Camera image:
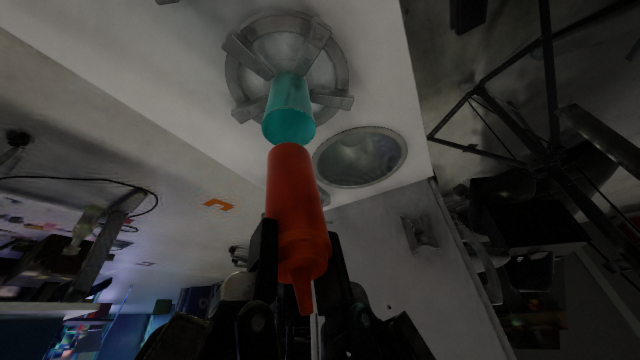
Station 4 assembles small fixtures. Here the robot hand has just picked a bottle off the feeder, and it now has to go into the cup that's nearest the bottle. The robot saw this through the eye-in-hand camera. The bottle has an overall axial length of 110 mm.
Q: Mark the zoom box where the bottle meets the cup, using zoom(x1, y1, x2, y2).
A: zoom(140, 60, 440, 360)
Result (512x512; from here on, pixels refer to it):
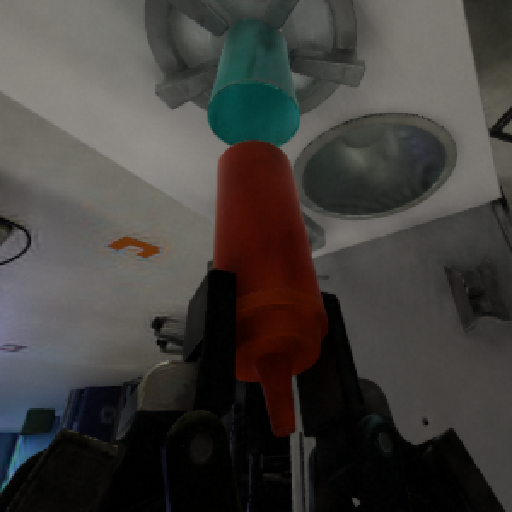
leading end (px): [254, 170]
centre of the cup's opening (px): [254, 120]
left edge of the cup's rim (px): [209, 117]
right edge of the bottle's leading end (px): [291, 171]
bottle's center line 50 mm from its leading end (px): [255, 252]
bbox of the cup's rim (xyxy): [209, 83, 297, 150]
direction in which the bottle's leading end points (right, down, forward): [-0.11, -0.68, 0.73]
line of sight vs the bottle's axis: 37.2°
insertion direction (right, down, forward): [-0.07, -0.82, 0.57]
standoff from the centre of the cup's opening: 34.5 mm
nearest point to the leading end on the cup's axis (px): [253, 170]
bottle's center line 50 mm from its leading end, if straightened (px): [253, 267]
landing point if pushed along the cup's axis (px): [255, 120]
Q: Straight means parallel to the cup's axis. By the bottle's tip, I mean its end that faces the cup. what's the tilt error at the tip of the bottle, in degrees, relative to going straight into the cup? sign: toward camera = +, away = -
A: -12.6°
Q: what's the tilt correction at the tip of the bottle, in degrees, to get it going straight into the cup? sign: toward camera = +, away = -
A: +12.6°
